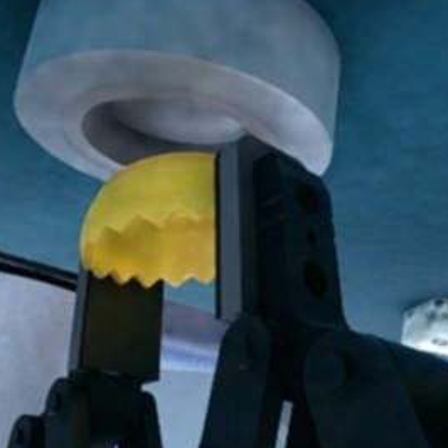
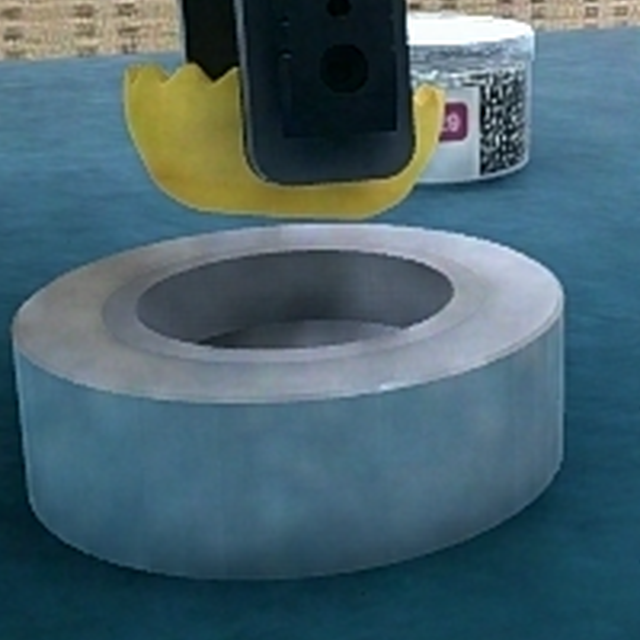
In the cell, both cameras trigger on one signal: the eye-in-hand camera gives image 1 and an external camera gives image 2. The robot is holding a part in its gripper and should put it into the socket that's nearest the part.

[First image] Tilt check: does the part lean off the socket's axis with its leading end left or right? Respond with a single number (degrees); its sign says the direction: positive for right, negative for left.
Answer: -14
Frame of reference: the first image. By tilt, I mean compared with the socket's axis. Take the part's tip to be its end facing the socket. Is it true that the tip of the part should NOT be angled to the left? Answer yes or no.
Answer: yes
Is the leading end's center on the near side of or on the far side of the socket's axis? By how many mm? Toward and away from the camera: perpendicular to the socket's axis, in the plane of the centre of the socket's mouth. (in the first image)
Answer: near side, 6 mm
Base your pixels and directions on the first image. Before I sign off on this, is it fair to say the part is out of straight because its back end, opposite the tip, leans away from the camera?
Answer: No
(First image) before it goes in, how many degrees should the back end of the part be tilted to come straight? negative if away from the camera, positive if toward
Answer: -5°
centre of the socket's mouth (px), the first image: [172, 145]
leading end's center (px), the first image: [179, 178]
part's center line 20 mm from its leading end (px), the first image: [186, 256]
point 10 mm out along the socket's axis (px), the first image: [165, 181]
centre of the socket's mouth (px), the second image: [298, 294]
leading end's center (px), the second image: [281, 213]
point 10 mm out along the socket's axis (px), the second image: [295, 230]
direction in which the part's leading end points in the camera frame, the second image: [-0.06, 1.00, 0.00]
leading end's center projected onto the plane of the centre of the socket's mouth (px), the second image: [284, 282]
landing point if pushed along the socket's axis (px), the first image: [186, 137]
